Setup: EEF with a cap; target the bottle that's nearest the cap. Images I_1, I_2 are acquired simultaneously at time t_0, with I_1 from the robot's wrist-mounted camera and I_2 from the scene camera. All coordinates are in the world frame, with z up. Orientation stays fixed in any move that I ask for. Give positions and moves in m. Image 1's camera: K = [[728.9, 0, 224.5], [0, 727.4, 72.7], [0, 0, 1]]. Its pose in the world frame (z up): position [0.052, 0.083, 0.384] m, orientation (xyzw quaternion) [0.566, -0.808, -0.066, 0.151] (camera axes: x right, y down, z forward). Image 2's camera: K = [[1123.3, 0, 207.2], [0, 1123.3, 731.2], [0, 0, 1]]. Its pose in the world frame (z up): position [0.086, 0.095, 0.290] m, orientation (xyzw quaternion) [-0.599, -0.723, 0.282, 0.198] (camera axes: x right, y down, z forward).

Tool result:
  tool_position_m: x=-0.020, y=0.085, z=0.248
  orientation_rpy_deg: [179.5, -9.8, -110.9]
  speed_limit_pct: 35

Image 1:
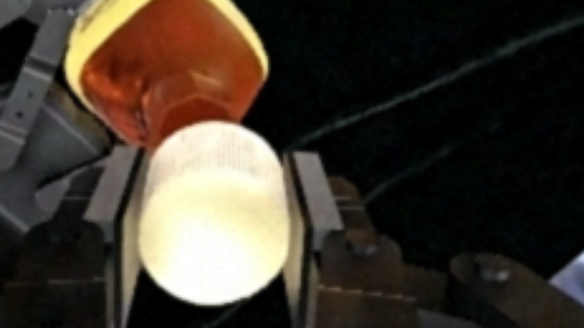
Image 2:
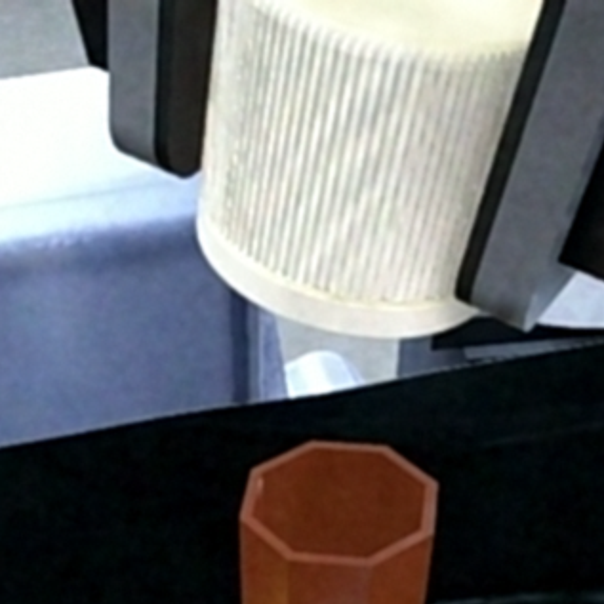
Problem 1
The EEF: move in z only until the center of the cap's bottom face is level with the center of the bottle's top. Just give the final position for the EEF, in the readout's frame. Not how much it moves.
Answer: x=-0.020, y=0.085, z=0.217
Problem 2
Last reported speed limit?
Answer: 35%
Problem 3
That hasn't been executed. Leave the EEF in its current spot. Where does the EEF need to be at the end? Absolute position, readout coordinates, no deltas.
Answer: x=-0.020, y=0.085, z=0.248
